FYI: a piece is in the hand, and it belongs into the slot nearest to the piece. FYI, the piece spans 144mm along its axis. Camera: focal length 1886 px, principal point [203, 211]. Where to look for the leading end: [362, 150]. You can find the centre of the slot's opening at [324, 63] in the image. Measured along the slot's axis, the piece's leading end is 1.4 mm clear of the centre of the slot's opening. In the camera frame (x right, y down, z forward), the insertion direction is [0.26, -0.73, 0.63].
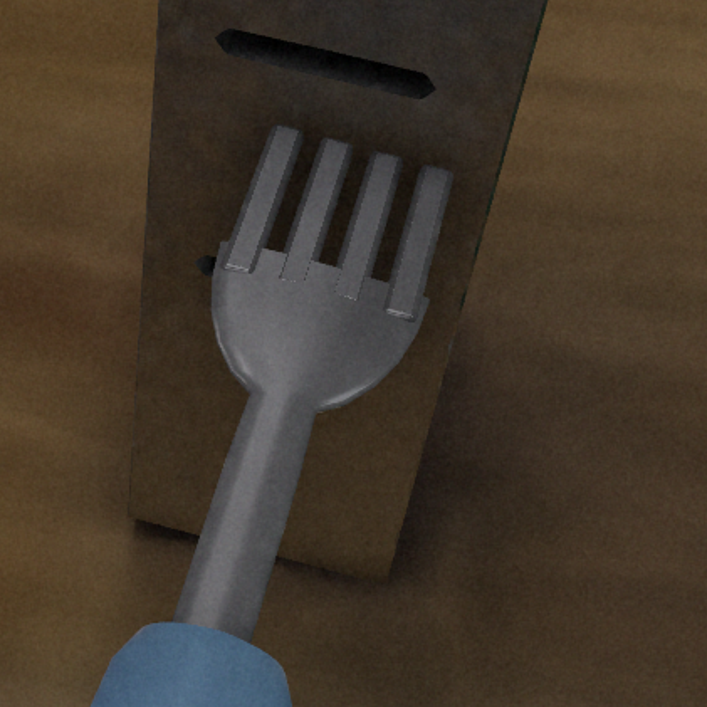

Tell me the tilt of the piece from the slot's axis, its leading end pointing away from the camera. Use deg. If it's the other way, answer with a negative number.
5

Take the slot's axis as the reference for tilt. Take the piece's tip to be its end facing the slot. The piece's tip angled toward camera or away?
away

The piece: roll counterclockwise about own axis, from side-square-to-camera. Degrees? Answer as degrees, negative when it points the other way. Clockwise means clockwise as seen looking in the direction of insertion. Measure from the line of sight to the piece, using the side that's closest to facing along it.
2

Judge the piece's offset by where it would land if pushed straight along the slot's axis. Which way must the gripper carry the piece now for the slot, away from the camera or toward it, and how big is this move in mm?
Toward the camera, 8.2 mm.

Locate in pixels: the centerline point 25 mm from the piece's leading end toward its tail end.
[303, 341]

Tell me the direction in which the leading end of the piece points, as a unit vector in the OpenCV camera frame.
[0.26, -0.67, 0.70]

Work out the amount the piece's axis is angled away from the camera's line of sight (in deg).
42

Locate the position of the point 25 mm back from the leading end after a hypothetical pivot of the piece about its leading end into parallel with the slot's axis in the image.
[303, 358]

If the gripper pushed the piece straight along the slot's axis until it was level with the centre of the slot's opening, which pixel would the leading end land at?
[365, 139]
